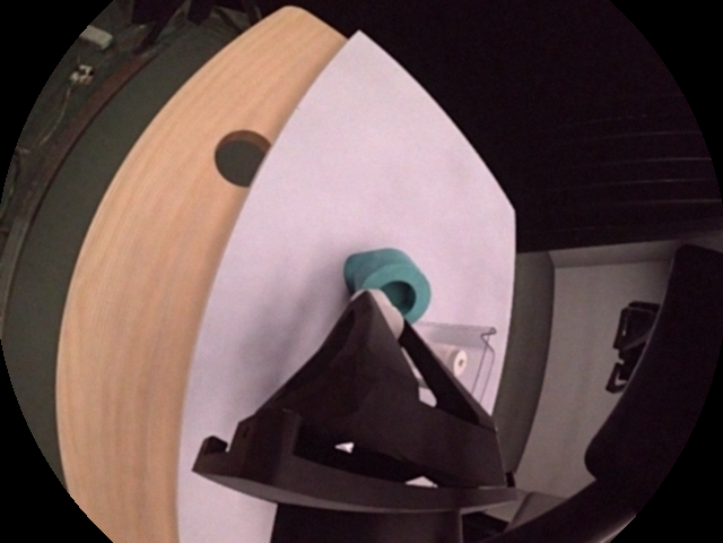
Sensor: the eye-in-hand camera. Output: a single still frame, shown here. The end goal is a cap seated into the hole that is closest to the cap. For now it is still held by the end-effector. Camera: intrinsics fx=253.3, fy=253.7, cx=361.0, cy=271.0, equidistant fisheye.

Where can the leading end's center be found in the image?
(368, 306)
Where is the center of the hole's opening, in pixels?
(395, 300)
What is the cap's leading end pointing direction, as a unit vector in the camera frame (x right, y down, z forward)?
[-0.16, -0.30, 0.94]
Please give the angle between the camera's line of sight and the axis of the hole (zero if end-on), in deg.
31.2
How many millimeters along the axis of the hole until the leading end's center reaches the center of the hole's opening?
4 mm
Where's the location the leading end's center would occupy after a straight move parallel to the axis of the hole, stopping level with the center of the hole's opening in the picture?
(368, 303)
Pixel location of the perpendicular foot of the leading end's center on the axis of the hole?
(397, 302)
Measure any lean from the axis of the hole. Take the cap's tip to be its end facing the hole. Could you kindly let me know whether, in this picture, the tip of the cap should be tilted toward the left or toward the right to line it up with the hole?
The tip should be tilted toward the right.
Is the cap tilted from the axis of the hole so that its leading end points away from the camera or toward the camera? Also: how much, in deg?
3.0° away
